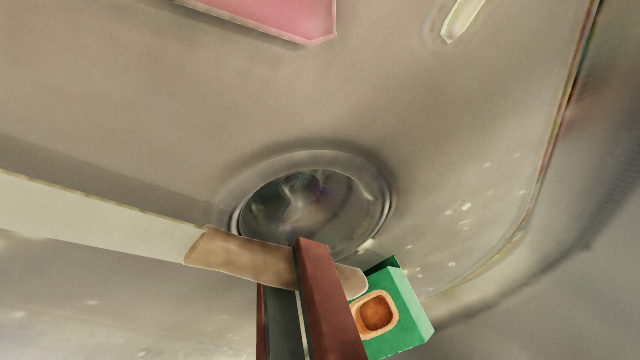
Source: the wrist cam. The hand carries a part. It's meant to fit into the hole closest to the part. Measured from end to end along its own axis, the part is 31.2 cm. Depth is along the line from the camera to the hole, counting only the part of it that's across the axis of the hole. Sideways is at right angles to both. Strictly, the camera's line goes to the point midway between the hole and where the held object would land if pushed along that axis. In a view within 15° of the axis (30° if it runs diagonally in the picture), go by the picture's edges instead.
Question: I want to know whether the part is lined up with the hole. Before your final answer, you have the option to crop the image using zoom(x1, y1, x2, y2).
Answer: zoom(220, 170, 410, 360)
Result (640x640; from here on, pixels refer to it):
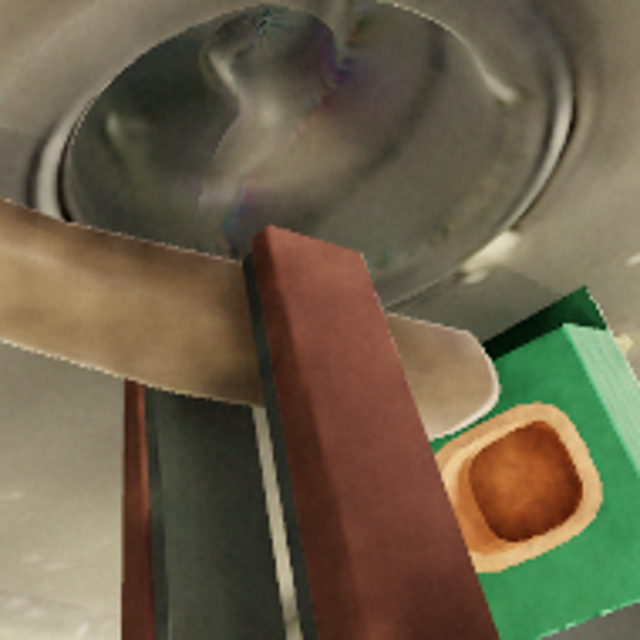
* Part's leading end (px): [464, 394]
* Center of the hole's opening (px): [508, 486]
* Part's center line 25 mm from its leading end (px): [378, 372]
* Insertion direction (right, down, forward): [0.52, 0.35, 0.78]
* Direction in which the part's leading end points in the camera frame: [0.72, 0.42, 0.55]
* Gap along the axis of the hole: 7.9 mm
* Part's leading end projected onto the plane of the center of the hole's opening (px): [479, 393]
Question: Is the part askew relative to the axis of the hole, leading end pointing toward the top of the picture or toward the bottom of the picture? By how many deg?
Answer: 11.8° down
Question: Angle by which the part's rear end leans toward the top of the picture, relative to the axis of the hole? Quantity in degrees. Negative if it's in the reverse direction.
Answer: 11.8
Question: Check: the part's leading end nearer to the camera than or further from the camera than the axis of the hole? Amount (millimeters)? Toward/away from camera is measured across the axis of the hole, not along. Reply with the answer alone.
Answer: 1.8 mm further
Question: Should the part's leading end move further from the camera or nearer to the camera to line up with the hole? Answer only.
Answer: Nearer
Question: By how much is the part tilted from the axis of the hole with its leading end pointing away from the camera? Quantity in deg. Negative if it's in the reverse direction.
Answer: -13.7
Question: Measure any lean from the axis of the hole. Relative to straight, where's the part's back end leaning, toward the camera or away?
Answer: It's leaning away from the camera.
